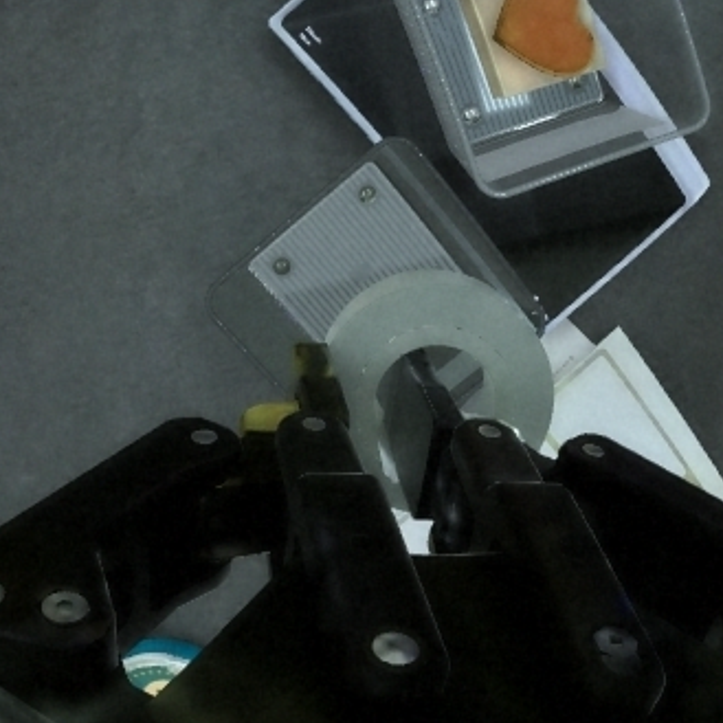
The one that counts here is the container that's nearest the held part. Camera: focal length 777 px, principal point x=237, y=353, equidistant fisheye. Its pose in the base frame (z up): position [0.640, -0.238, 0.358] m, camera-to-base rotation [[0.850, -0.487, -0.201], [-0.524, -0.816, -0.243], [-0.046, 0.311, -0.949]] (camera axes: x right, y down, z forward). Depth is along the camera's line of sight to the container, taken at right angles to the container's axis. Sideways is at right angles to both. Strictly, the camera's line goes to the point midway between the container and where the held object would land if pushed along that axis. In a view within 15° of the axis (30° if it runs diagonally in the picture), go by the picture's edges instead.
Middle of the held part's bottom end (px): x=428, y=379
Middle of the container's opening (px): x=381, y=314
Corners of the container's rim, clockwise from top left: x=201, y=301, x=399, y=133, x=549, y=327, x=361, y=475
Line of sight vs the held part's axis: 18.3°
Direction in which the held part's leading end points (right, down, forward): [0.15, -0.27, 0.95]
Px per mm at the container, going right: 2.7

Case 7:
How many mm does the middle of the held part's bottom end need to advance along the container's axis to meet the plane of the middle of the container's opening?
Can't tell exactly from this far: roughly 97 to 127 mm. A closer look would settle it.
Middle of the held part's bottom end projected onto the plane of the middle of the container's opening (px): x=375, y=282

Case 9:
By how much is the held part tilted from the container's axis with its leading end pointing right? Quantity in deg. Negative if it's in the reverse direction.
4.1

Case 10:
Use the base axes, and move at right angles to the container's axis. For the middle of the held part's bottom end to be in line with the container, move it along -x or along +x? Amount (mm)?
-x, 4.0 mm

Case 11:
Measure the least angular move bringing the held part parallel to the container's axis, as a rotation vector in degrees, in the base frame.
[5, 4, 0]

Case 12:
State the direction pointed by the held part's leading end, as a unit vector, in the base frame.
[0.07, -0.09, -0.99]

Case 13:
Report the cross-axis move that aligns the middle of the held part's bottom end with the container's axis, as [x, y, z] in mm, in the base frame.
[-4.0, -11.9, 0.0]

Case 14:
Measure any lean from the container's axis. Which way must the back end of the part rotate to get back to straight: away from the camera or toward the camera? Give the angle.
Away from the camera, 5.0°

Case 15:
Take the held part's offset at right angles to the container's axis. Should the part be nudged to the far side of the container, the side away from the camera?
Yes

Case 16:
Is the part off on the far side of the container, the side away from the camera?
No
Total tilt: 6.5°
